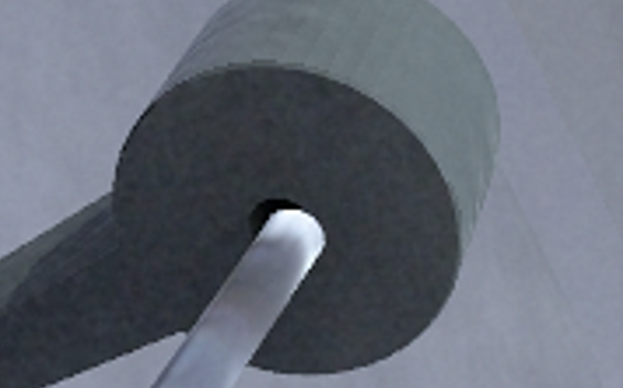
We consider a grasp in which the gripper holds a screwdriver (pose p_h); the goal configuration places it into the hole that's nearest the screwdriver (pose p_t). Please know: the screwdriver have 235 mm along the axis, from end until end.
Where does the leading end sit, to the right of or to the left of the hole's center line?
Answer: right
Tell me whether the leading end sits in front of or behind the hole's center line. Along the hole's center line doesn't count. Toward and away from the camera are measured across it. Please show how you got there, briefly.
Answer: Leading end at x=297, y=231, hole at x=280, y=227
Gap along the axis ≈ 14.7 mm
Pushed straight in, it lands at x=334, y=158
Its miss has a component of 85.7 px toward the viewer
Scale that way ≈ 8.74 px/mm
Offset = 85.7 / 8.74 = 9.8 mm
So: in front
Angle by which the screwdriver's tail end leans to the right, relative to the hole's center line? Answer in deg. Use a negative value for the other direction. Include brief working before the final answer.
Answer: Leading end at x=297, y=231
10 mm back along its center line: x=258, y=286
If it were straight, that would be at x=270, y=287
The difference has a component of 11.1 px to the left
At about 11.59 px/mm, that's 11.1 / 11.59 = 1.0 mm
Its tail end leans asin(1.0 / 10) = 6° that way, so its leading end points to the right
So: -6
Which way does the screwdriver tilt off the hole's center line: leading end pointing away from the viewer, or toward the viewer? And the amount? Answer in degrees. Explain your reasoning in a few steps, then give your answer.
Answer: If it were straight, the screwdriver would be seen about 32° from end-on
It's seen about 35° from end-on
Its tail end leans 35 - 32 = 3° away from the viewer, so its leading end points toward the viewer
So: toward, 3°
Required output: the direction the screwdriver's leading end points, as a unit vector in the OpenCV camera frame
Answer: [0.45, -0.50, 0.74]
